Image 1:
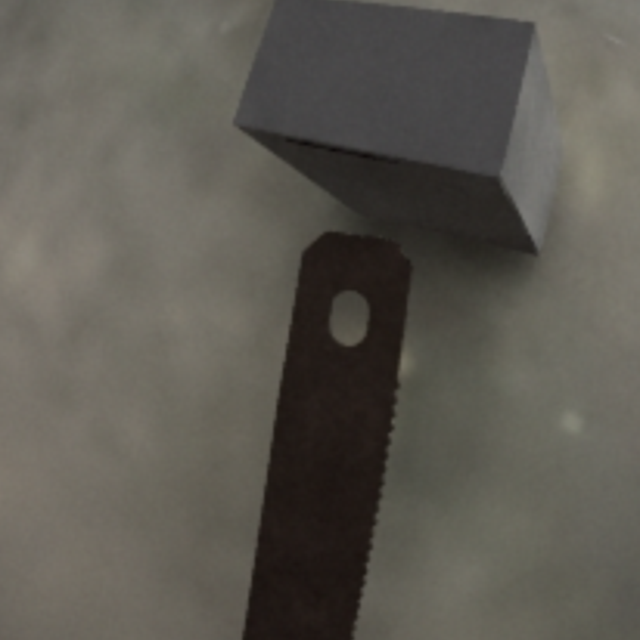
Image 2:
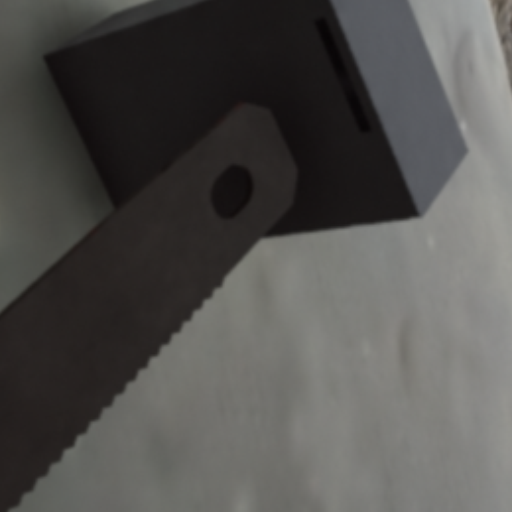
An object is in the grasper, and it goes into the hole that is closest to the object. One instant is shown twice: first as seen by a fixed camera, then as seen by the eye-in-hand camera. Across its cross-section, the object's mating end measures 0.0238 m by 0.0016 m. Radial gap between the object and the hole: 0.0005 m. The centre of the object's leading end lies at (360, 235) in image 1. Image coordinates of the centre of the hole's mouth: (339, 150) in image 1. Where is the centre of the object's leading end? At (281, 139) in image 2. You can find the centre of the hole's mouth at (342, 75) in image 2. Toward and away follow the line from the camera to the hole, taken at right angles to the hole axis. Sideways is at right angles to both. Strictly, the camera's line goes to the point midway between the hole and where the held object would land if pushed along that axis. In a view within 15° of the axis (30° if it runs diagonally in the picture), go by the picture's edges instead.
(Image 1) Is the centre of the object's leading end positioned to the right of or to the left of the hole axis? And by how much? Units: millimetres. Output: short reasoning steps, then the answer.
Leading end at (360, 235), hole at (339, 150)
Gap along the axis ≈ 13.8 mm
Pushed straight in, it lands at (379, 170)
Its miss has a component of 44.7 px to the right
Scale that way ≈ 5.04 px/mm
Offset = 44.7 / 5.04 = 8.9 mm
Answer: Right, 8.9 mm

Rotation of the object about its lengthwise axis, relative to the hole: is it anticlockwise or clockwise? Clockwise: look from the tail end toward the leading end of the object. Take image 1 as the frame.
Clockwise

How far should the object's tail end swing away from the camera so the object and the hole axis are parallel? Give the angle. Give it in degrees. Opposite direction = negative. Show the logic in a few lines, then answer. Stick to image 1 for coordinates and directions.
If it were straight, the object would be seen about 84° from end-on
It's seen about 92° from end-on
Its tail end leans 92 - 84 = 8° further from the camera, so its leading end points nearer to the camera
Answer: -8

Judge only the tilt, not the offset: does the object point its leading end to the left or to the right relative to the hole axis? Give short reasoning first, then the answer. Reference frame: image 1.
Leading end at (360, 235)
50 mm back along its center line: (326, 471)
If it were straight, that would be at (283, 471)
The difference has a component of 41.8 px to the right
At about 4.94 px/mm, that's 41.8 / 4.94 = 8.5 mm
Its tail end leans asin(8.5 / 50) = 10° that way, so its leading end points to the left
Answer: Left

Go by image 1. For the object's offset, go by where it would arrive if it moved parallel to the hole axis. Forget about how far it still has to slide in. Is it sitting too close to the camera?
No

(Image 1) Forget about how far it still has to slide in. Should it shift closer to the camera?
Yes
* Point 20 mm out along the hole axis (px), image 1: (308, 248)
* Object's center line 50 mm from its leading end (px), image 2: (110, 308)
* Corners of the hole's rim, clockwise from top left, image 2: (313, 20), (324, 16), (371, 130), (360, 132)
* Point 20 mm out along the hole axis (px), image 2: (298, 118)
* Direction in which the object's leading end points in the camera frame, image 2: [0.63, -0.51, 0.58]
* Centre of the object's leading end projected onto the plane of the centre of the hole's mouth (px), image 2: (311, 110)
